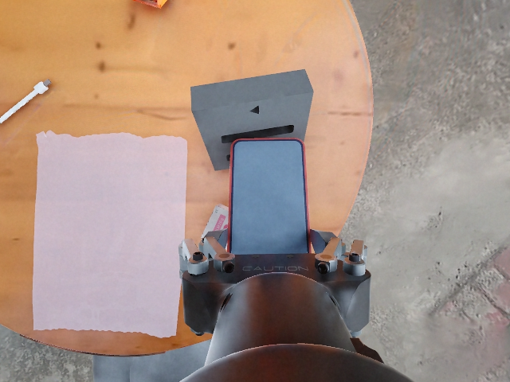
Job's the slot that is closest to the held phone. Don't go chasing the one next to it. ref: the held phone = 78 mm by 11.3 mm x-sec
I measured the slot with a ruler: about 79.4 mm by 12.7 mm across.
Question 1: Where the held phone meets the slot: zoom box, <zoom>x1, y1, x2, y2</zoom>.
<zoom>140, 110, 340, 310</zoom>
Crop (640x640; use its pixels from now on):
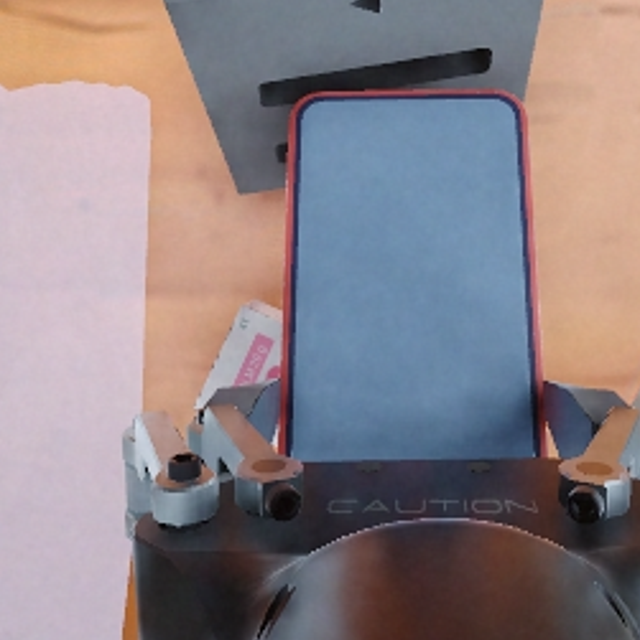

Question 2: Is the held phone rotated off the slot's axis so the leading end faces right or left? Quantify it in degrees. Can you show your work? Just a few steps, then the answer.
Leading end at [407, 95]
50 mm back along its center line: [409, 237]
If it were straight, that would be at [436, 222]
The difference has a component of 30.1 px left
At about 3.24 px/mm, that's 30.1 / 3.24 = 9.3 mm
Its tail end leans asin(9.3 / 50) = 11° that way, so its leading end points right
So: right, 11 degrees

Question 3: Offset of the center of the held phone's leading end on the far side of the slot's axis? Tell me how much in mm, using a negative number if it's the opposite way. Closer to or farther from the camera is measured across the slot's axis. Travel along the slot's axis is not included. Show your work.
Leading end at [407, 95], slot at [375, 77]
Gap along the axis ≈ 7.5 mm
Pushed straight in, it lands at [403, 78]
Its miss has a component of 7.0 px to the far side
Scale that way ≈ 1.97 px/mm
Offset = 7.0 / 1.97 = 3.6 mm
So: 3.6

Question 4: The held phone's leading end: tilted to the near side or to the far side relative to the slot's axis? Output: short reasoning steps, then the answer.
If it were straight, the held phone would be seen about 51° from end-on
It's seen about 62° from end-on
Its tail end leans 62 - 51 = 11° to the far side, so its leading end points to the near side
So: near side

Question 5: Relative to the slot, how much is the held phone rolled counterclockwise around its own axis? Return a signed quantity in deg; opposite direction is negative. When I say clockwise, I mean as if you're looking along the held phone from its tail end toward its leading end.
-1
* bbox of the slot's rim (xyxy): [254, 46, 493, 108]
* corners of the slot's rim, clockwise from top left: [254, 84], [493, 46], [489, 72], [261, 108]
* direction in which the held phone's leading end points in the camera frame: [0.00, -0.96, 0.27]
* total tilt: 15 degrees
